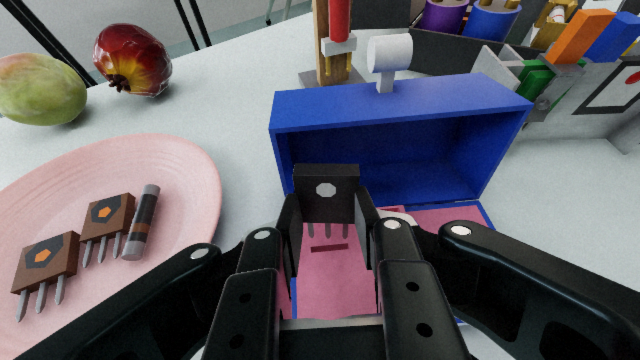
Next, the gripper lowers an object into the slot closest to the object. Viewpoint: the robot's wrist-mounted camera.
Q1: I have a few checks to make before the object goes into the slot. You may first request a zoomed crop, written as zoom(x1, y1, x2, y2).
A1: zoom(280, 150, 410, 280)
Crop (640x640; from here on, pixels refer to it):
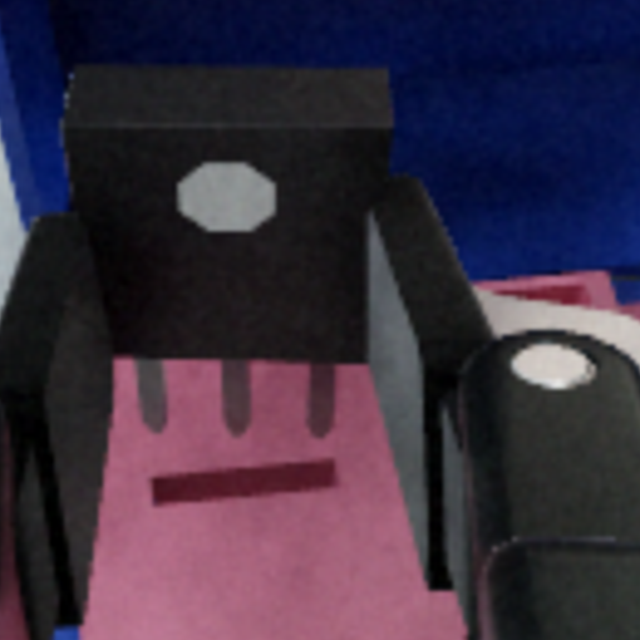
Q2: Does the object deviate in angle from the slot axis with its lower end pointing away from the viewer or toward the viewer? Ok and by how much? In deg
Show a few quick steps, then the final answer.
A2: If it were straight, the object would be seen about 23° from end-on
It's seen about 34° from end-on
Its rear end leans 34 - 23 = 11° away from the viewer, so its lower end points toward the viewer
Final answer: toward, 11 degrees
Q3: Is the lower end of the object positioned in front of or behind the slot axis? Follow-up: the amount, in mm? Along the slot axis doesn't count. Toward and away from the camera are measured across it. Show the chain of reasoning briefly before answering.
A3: Lower end at (237, 434), slot at (244, 482)
Gap along the axis ≈ 13.0 mm
Pushed straight in, it lands at (240, 473)
Its miss has a component of 8.9 px away from the viewer
Scale that way ≈ 7.36 px/mm
Offset = 8.9 / 7.36 = 1.2 mm
Final answer: behind, 1.2 mm
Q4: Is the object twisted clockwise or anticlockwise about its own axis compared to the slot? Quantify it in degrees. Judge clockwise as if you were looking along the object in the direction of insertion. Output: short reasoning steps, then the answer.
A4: Across its lower end, its midline runs from (150, 431) to (326, 436)
Matched to the slot, that would run from (150, 441) to (325, 426)
So it's rolled about 8° clockwise
Final answer: clockwise, 8 degrees
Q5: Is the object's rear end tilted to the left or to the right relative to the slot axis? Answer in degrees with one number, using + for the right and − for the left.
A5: 1
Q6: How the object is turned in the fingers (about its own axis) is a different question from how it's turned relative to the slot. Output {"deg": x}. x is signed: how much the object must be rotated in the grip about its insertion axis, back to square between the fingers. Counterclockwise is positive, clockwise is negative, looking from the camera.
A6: {"deg": 6}
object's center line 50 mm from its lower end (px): (227, 127)
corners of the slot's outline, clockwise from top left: (149, 475), (335, 458), (340, 488), (150, 506)
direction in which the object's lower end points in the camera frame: [0.04, 0.75, 0.67]
